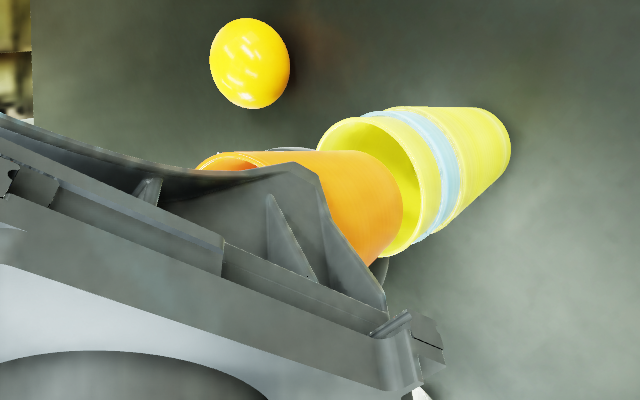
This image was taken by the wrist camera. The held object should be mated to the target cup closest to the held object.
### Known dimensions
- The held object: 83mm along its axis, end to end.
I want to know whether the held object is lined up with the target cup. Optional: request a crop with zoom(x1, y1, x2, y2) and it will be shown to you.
zoom(240, 60, 490, 310)
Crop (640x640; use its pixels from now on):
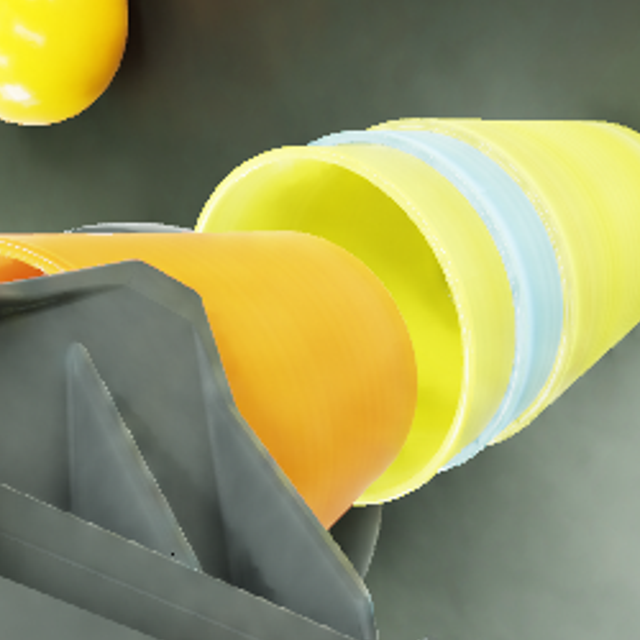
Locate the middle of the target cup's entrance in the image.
(315, 331)
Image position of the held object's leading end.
(301, 364)
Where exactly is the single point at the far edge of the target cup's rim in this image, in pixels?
(208, 374)
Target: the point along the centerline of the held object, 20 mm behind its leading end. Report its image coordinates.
(243, 388)
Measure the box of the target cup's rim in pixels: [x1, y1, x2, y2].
[194, 159, 461, 495]
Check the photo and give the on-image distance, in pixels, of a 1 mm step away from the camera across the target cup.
3.4
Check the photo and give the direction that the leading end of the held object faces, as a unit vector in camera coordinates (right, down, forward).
[0.61, -0.23, 0.76]
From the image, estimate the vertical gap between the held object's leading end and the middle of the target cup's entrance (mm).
12.2 mm
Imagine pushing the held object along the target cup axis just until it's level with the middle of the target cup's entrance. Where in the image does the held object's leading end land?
(339, 349)
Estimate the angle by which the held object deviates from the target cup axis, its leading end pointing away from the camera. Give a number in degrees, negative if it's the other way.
8
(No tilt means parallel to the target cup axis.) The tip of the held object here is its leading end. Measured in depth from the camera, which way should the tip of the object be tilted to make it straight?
Toward the camera
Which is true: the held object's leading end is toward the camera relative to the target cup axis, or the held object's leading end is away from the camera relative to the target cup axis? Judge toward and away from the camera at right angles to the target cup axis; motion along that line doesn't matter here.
Toward
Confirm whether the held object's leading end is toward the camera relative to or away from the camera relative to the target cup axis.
Toward
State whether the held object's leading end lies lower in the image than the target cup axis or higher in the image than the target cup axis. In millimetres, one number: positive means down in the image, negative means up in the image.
5.2
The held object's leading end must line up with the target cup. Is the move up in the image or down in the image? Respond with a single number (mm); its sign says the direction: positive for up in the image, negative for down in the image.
5.2
